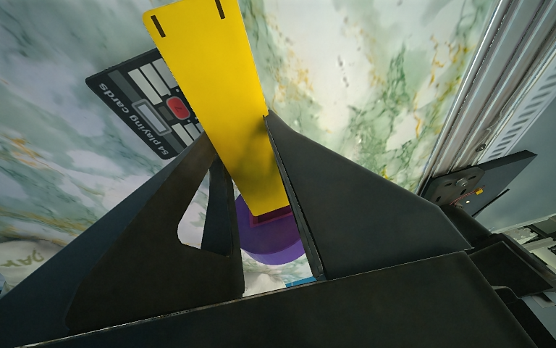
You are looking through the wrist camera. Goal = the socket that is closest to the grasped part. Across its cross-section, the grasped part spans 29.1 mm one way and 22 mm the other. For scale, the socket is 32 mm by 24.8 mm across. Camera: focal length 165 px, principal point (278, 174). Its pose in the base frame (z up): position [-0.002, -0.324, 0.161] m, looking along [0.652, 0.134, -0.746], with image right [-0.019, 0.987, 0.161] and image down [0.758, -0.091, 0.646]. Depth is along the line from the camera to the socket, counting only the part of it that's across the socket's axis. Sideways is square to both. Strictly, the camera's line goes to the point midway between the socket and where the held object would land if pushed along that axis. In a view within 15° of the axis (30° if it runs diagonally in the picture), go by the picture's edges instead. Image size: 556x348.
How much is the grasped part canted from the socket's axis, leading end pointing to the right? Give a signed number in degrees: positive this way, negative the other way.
-4.6
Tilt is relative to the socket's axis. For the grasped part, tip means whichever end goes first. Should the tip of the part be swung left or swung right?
It should be swung right.
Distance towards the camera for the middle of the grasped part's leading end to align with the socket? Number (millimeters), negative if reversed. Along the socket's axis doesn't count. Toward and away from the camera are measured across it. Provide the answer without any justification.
-6.4
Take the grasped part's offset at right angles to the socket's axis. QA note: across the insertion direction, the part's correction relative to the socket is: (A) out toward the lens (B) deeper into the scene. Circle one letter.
B
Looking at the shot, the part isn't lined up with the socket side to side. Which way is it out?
Right
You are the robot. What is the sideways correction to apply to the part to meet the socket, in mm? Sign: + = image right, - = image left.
-2.6 mm
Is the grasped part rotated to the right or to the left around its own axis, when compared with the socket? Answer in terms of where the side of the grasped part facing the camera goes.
Right
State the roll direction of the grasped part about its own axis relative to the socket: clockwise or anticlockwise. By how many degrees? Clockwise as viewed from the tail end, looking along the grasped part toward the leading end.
4.3 degrees anticlockwise
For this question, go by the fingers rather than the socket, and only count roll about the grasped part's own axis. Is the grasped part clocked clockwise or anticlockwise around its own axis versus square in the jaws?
Anticlockwise
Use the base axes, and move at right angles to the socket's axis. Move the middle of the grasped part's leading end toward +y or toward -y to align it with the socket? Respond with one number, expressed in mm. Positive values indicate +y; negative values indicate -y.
-4.0
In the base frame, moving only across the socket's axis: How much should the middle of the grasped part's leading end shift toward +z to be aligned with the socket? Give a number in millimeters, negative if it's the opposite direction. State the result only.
-5.4
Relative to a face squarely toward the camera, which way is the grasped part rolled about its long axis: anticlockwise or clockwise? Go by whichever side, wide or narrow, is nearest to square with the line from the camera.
Clockwise
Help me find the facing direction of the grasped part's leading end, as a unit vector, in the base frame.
[0.97, 0.25, 0.03]
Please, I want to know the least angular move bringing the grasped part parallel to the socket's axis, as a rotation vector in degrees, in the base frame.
[-1, 2, 4]
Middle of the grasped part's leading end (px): (270, 199)
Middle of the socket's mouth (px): (270, 205)
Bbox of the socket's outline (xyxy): [251, 188, 292, 225]
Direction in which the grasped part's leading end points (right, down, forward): [0.23, 0.73, 0.64]
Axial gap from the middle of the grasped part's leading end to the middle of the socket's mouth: 13.4 mm
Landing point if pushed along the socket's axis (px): (276, 209)
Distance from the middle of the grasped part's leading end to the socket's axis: 6.9 mm
